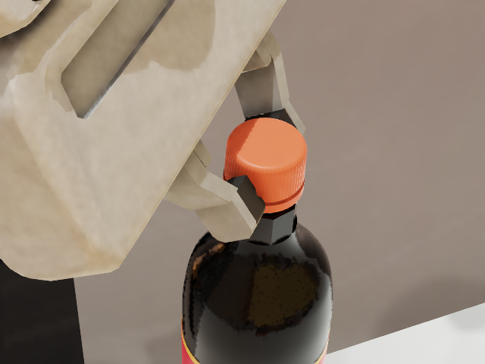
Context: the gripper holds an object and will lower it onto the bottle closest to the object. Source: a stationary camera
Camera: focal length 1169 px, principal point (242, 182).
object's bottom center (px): (263, 184)
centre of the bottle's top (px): (265, 194)
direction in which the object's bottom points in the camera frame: [-0.06, 0.69, 0.72]
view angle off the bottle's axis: 41°
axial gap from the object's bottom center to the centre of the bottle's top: 2.2 mm
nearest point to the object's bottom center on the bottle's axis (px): (266, 190)
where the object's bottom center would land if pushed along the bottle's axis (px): (262, 187)
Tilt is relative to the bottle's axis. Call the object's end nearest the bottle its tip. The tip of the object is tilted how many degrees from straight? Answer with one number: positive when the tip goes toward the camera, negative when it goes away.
+3°
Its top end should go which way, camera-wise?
Toward the camera.
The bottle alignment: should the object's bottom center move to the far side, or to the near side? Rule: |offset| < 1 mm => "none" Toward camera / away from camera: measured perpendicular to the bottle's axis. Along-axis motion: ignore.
near side
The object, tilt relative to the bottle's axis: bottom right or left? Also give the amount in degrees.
1° left
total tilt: 3°
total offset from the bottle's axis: 3.3 mm
